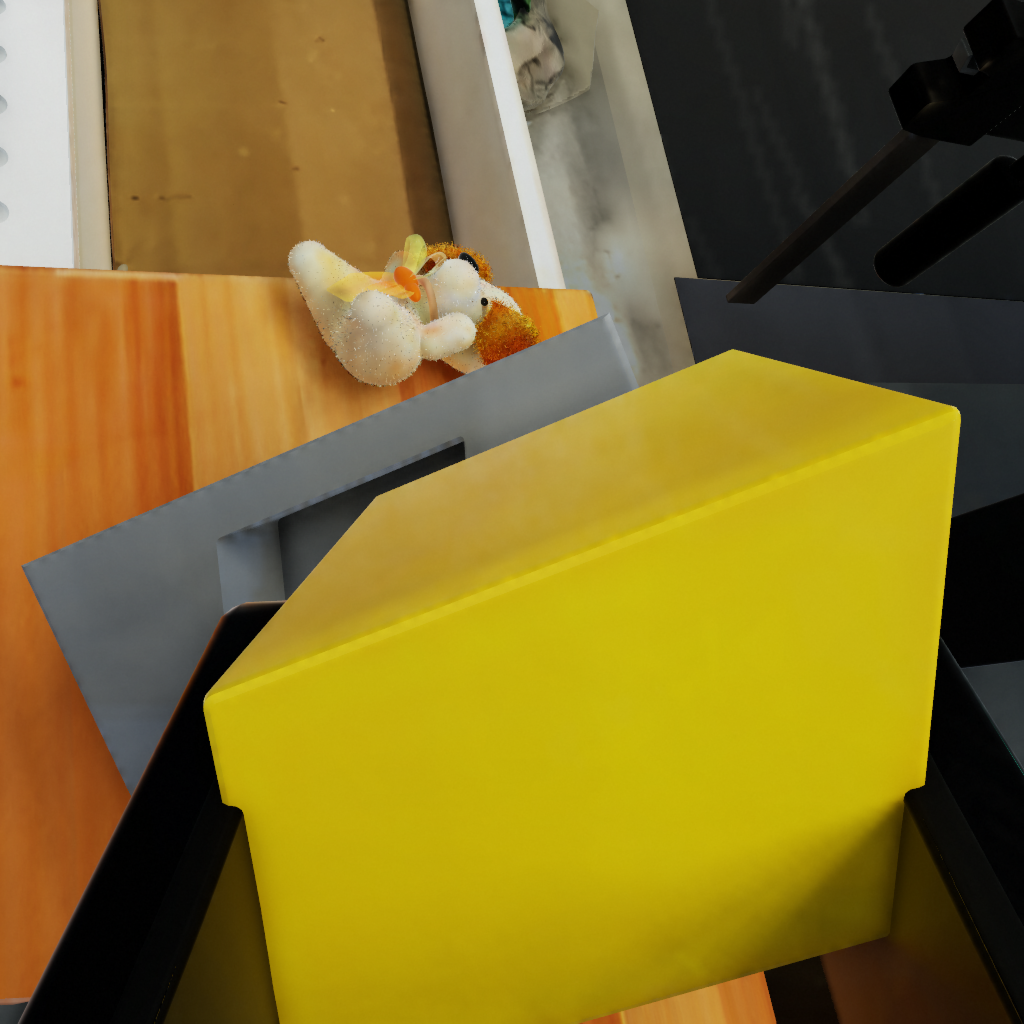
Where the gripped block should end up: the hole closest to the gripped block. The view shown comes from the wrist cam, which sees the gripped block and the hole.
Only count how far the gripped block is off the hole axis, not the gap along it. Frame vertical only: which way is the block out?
Toward the top
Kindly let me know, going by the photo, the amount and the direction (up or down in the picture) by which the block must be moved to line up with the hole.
Down, 9.4 mm
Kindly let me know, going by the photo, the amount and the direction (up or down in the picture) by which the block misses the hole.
Up, 9.4 mm
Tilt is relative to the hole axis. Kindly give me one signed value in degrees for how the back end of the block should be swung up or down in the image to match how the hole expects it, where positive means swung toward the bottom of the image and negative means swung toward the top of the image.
-9.7°
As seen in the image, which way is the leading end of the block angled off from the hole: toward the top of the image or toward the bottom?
top
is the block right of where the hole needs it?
yes
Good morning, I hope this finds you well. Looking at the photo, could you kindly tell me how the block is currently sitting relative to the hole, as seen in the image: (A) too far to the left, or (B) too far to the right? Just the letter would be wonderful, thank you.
B
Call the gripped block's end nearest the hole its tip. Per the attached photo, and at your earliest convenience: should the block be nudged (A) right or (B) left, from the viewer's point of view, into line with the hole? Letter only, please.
B
